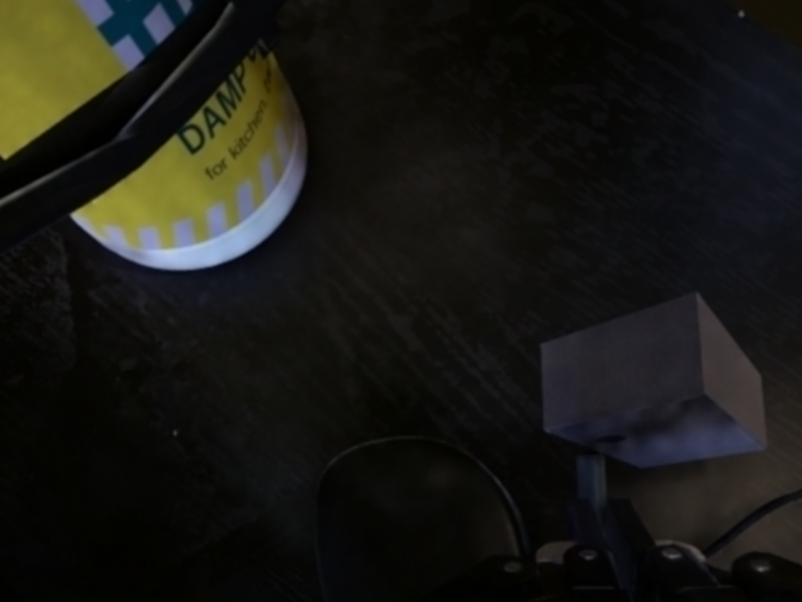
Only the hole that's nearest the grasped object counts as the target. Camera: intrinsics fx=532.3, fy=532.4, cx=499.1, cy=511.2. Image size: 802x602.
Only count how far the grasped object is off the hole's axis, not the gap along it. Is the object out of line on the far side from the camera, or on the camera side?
On the far side from the camera, 3 mm.
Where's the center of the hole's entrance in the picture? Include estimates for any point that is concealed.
(610, 439)
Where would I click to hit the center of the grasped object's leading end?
(589, 452)
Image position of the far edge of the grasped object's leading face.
(590, 454)
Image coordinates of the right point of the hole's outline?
(626, 438)
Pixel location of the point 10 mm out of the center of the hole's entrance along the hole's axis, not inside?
(612, 469)
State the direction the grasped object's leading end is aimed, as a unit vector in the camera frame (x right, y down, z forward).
[-0.03, -0.99, 0.11]
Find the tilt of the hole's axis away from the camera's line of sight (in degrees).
76
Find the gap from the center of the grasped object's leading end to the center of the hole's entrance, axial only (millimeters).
3
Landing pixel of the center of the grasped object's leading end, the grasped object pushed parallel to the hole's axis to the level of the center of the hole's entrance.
(589, 443)
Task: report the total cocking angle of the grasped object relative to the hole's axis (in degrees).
1
